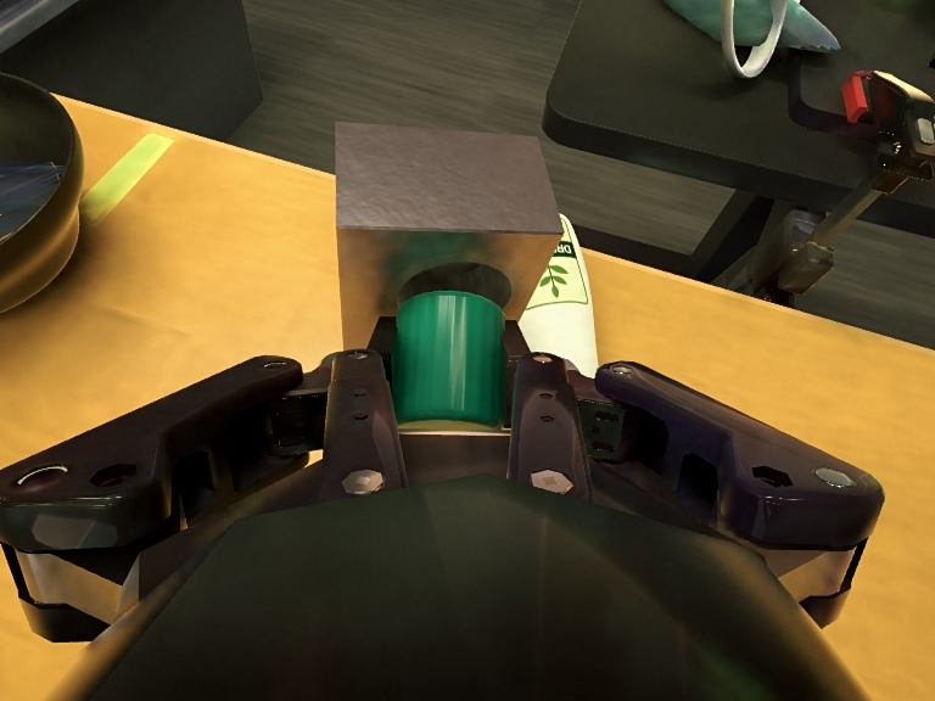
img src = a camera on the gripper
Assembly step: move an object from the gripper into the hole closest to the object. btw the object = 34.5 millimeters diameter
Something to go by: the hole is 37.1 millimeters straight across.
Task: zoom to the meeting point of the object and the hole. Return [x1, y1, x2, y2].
[340, 200, 570, 430]
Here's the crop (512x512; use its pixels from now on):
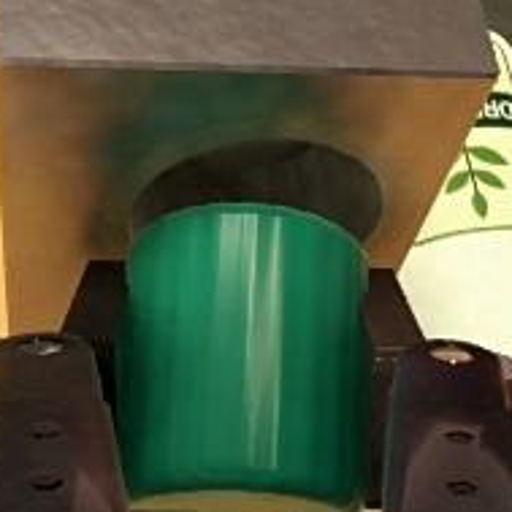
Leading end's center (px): (248, 256)
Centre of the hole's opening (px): (256, 220)
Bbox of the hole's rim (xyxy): [127, 139, 382, 287]
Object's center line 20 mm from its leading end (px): (242, 387)
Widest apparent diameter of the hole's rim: 258 px
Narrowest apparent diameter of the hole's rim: 145 px
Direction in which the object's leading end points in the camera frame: [0.03, -0.92, 0.38]
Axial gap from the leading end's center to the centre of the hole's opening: 5 mm
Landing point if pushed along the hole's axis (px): (244, 226)

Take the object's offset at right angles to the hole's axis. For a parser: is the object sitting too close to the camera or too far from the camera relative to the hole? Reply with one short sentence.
It is too far from the camera.

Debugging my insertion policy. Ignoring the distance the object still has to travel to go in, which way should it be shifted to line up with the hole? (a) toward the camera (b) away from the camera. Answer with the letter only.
a

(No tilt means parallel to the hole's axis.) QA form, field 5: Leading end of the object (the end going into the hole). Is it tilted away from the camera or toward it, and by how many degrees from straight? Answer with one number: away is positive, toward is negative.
-5°

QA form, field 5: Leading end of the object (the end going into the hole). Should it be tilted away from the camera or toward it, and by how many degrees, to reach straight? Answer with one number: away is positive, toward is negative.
5°

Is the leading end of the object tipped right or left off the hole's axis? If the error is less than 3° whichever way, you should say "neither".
Right
